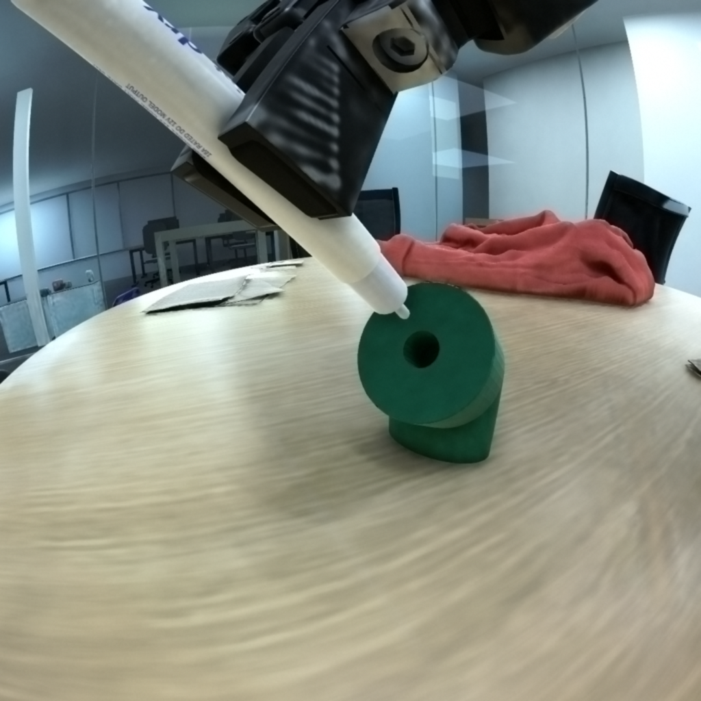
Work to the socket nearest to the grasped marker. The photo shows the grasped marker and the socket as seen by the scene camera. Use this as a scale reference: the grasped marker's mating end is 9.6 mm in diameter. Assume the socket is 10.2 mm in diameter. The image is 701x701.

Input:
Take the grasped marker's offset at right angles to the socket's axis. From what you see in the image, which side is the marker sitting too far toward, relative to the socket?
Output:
The left
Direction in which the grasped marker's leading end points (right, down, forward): [0.52, 0.37, 0.77]
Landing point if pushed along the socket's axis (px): (416, 324)
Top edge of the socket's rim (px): (419, 330)
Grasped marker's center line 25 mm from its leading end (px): (356, 260)
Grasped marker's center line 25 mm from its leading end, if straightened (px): (357, 273)
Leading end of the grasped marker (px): (406, 316)
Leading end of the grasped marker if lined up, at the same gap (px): (411, 341)
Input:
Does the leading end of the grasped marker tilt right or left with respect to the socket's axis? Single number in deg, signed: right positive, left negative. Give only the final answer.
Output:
+1
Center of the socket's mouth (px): (420, 349)
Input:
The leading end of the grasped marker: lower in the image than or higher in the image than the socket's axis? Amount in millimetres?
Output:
7 mm higher
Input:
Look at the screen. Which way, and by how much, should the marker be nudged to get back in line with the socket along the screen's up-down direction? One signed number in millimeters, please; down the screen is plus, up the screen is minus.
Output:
+7 mm
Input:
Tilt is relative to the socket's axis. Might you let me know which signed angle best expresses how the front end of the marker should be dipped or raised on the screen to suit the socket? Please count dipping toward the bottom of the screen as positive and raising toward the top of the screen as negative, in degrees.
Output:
-8°
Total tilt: 8°
